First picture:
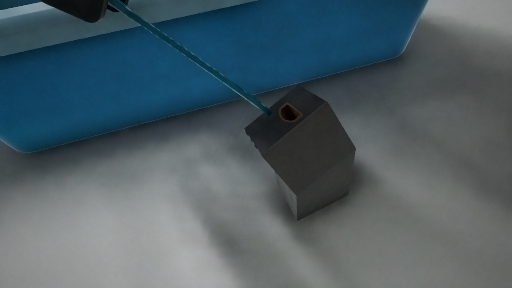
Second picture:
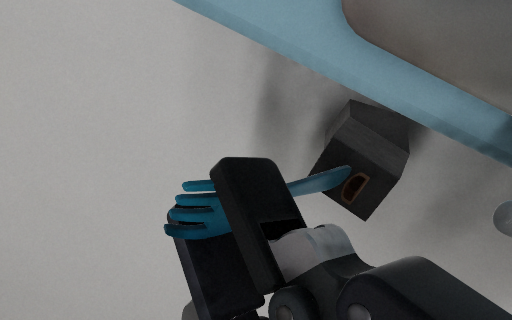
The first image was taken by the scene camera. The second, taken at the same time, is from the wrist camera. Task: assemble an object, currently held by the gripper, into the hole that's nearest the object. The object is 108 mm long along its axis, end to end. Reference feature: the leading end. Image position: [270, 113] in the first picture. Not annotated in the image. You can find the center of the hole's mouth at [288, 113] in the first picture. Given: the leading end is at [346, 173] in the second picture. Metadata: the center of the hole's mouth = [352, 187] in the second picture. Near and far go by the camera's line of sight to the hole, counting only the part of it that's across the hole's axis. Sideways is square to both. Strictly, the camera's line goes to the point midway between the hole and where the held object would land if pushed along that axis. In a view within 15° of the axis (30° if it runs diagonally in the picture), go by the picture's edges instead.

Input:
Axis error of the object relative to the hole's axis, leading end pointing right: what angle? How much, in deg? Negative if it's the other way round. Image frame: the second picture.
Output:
17

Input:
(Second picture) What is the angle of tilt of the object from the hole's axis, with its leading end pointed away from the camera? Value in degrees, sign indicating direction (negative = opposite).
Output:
10

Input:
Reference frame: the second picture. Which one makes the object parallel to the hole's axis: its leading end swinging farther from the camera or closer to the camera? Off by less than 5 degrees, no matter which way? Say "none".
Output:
closer

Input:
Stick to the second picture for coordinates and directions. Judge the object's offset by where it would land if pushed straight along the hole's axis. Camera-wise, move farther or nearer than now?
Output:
Farther

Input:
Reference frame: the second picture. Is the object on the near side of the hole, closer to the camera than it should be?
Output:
Yes

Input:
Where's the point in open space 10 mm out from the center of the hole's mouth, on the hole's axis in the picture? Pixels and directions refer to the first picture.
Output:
[277, 97]

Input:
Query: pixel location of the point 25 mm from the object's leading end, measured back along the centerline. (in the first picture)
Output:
[226, 84]

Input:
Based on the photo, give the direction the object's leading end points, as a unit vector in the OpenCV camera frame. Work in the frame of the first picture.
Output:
[0.81, 0.49, 0.33]

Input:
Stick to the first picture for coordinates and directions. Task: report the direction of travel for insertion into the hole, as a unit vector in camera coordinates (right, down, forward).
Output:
[0.56, 0.66, 0.50]

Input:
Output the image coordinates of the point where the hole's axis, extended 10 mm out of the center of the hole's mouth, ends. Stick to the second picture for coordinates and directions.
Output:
[347, 196]

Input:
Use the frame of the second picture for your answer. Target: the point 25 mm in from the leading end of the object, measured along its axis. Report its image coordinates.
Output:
[321, 179]

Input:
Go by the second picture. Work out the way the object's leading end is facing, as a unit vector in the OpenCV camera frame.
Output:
[0.61, -0.08, 0.79]

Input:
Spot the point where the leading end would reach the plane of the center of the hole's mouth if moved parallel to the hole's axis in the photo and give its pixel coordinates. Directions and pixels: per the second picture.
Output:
[348, 171]

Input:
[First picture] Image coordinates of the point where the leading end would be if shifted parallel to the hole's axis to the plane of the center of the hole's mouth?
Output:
[273, 117]

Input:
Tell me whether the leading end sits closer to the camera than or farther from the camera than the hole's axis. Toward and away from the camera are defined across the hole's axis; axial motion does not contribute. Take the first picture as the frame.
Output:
farther

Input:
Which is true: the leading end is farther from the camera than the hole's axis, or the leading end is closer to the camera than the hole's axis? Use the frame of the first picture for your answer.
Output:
farther
